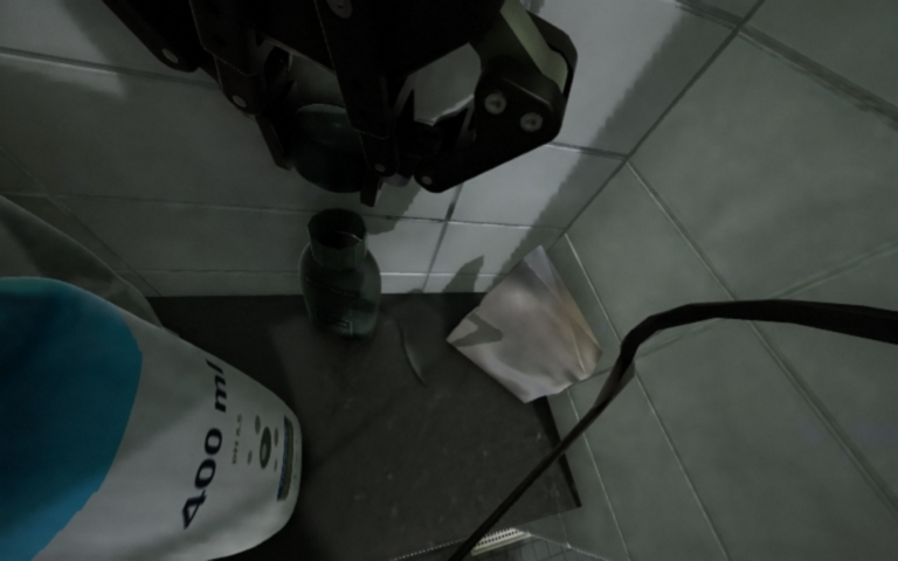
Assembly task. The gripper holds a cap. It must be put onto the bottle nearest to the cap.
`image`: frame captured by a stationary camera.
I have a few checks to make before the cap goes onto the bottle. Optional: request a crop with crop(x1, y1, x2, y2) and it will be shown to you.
crop(250, 100, 440, 290)
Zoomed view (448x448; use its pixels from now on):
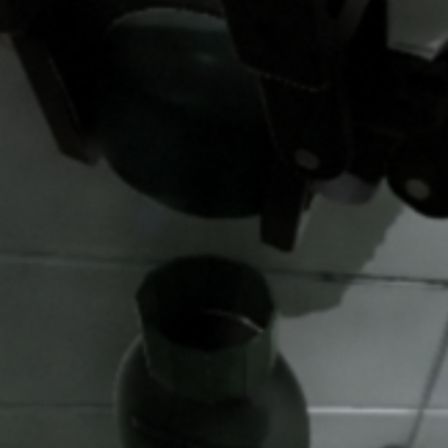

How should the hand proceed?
Swing the cap's top 8 deg to the left and 2 deg away from the viewer, pivoting on its leading end. Shift the cap 0.6 mm to the right and 10.9 mm toward the viewer. Then guide it straight on.
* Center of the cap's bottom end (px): (196, 163)
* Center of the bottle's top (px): (209, 302)
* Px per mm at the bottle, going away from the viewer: 3.1
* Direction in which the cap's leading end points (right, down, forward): [-0.40, 0.51, 0.76]
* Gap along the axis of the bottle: 31.7 mm
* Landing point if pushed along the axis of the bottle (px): (204, 269)
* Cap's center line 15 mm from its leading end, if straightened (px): (192, 98)
